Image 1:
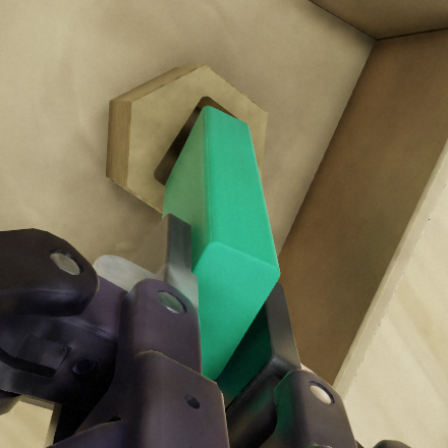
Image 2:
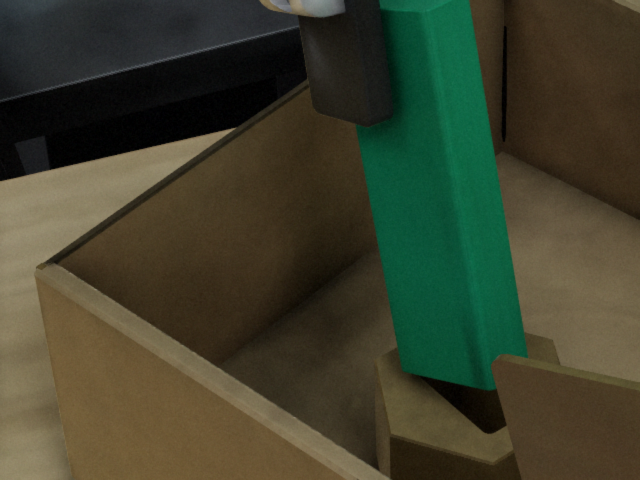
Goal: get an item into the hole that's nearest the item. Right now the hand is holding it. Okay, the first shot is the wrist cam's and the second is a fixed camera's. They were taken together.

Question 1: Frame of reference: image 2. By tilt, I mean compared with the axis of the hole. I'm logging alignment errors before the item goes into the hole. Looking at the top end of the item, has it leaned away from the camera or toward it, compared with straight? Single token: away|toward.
away
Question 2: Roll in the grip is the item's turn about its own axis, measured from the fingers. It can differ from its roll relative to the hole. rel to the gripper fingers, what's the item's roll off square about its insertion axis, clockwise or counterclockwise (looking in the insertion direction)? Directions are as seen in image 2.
counterclockwise
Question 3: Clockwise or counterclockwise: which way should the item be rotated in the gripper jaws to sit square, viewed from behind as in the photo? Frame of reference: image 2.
Clockwise
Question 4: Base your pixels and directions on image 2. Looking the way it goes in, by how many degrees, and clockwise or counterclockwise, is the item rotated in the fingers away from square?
It's rotated 10° counterclockwise away from square.
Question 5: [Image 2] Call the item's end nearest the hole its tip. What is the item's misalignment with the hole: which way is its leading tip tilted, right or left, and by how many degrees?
Right, 10 degrees
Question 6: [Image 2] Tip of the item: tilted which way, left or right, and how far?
10° to the right
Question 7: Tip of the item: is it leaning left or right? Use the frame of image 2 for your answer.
Right.
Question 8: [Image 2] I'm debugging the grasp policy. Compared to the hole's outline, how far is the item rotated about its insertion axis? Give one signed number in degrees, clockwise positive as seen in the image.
-11°
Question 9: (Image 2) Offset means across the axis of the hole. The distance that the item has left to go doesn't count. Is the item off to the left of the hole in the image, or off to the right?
It's off to the left.
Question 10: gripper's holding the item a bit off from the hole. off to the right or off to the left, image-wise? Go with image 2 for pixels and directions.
to the left
